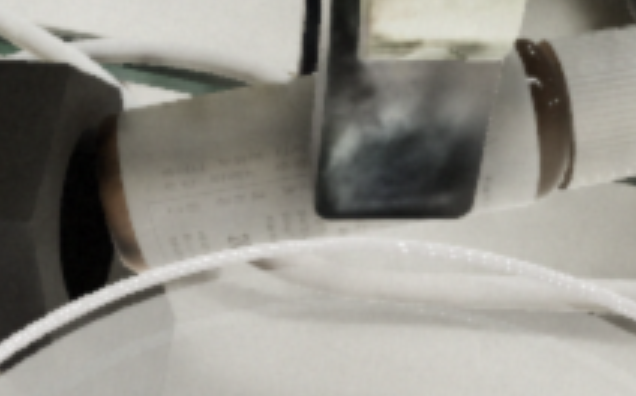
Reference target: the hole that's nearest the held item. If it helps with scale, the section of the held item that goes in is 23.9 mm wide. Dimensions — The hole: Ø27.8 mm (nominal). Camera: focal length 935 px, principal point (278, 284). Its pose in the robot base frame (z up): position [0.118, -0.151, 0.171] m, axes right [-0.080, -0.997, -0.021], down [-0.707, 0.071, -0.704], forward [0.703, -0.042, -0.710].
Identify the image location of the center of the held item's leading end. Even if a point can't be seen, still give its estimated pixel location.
(115, 195)
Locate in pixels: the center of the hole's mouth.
(91, 219)
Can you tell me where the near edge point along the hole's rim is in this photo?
(59, 218)
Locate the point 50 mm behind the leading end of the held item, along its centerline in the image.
(453, 133)
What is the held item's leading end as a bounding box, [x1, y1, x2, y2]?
[91, 117, 136, 274]
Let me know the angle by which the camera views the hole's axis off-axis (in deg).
72.3 degrees
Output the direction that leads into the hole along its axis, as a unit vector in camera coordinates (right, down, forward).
[-0.99, -0.08, 0.11]
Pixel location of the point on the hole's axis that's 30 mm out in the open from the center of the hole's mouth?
(290, 234)
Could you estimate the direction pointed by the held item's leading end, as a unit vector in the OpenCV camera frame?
[-0.98, 0.18, 0.05]
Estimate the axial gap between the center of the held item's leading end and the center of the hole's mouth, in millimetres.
4.1 mm
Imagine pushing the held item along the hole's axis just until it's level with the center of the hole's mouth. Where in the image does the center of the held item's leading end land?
(88, 194)
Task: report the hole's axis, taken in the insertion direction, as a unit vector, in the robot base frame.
[0.21, 0.98, 0.00]
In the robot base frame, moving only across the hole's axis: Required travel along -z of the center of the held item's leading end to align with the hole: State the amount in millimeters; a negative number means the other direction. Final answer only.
+4.3
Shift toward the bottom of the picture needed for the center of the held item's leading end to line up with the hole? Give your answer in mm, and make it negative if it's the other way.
+3.8
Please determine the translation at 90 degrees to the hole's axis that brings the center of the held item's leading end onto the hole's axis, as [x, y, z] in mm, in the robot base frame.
[-0.8, 0.2, -4.3]
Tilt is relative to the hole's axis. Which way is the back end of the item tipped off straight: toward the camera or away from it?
The back end is tipped away from the camera.
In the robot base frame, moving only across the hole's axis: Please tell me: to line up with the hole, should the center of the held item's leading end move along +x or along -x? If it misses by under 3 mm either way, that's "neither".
neither
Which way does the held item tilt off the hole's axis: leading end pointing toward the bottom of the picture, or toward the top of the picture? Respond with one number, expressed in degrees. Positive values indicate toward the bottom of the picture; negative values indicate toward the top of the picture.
+14.4
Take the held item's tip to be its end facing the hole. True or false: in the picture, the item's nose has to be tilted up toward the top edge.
True
